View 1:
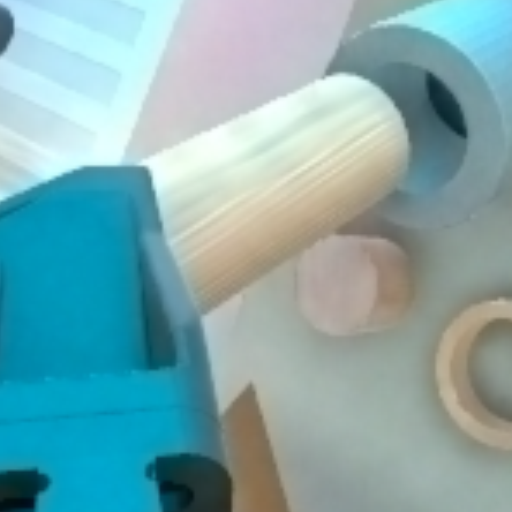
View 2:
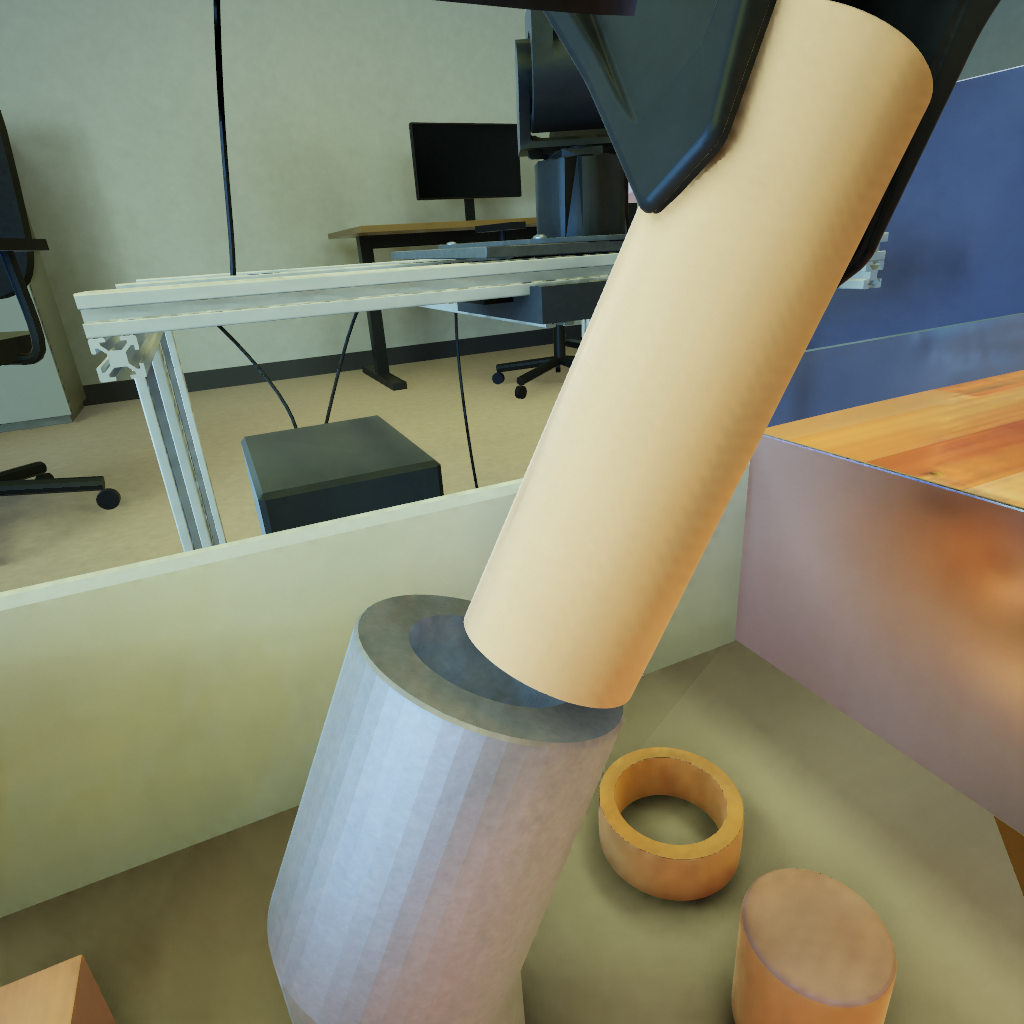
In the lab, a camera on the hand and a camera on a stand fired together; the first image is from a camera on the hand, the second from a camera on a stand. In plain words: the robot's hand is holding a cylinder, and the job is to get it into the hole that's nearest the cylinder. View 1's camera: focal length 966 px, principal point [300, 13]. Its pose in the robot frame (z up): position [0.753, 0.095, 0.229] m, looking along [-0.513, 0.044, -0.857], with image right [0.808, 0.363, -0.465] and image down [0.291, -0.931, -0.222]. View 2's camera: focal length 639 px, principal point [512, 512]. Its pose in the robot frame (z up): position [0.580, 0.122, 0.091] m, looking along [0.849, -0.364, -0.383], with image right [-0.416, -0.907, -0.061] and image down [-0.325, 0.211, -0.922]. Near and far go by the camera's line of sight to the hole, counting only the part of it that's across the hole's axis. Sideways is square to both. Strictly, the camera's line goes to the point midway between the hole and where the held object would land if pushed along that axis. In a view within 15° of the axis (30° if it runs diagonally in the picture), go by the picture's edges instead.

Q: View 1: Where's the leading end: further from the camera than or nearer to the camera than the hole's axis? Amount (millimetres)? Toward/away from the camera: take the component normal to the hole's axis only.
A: further, 9.1 mm
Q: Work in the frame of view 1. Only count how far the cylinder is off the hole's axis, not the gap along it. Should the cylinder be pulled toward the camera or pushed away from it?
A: pulled
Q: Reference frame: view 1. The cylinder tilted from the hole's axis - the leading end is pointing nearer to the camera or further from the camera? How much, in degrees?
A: nearer, 4°
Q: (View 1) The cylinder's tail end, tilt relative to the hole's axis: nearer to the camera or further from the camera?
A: further
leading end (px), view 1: [354, 136]
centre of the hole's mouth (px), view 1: [405, 128]
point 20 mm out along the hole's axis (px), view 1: [359, 154]
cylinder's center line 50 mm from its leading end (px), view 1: [201, 221]
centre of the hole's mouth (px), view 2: [493, 656]
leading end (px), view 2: [548, 651]
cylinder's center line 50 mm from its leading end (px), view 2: [682, 360]
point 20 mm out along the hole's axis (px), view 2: [530, 551]
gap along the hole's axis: 6.6 mm
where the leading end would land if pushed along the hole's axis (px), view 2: [534, 686]
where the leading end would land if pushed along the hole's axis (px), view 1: [369, 128]
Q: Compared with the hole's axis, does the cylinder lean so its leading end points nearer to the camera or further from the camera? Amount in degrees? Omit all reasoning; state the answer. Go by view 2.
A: 0°
